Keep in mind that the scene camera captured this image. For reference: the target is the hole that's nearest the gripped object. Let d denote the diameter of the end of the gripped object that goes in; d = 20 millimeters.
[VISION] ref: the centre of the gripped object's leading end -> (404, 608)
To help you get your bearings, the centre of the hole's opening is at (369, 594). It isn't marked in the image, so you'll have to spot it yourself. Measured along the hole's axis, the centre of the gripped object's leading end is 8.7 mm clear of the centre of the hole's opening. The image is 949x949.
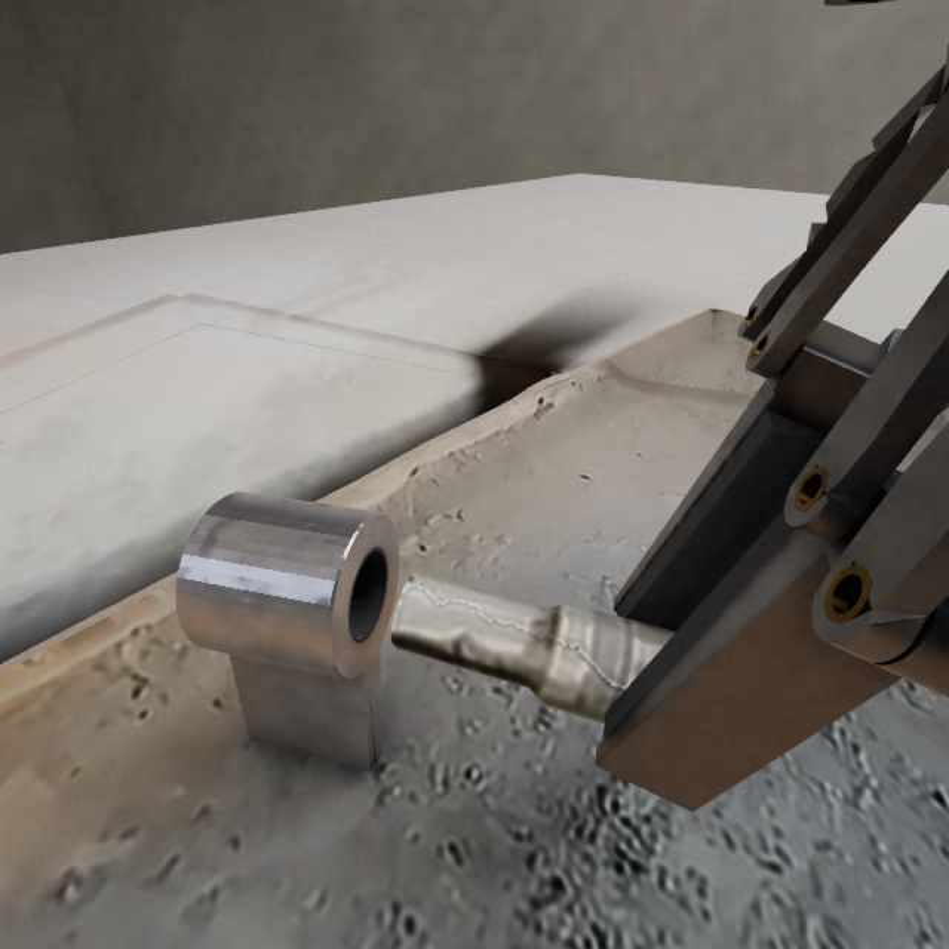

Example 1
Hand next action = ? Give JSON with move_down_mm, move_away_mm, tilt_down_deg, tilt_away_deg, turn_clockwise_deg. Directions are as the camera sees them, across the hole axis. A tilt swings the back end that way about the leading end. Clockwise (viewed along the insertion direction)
{"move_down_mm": -1.8, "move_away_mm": -1.5, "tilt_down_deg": -5, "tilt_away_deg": -5, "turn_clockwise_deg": 0}
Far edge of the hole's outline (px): (384, 597)
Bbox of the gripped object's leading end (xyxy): [390, 571, 418, 646]
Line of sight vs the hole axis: 69.2 degrees
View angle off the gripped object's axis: 77.2 degrees
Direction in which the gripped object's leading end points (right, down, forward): [-0.96, -0.23, 0.17]
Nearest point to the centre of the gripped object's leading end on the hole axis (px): (404, 600)
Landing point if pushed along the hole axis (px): (370, 602)
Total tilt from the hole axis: 7.0 degrees
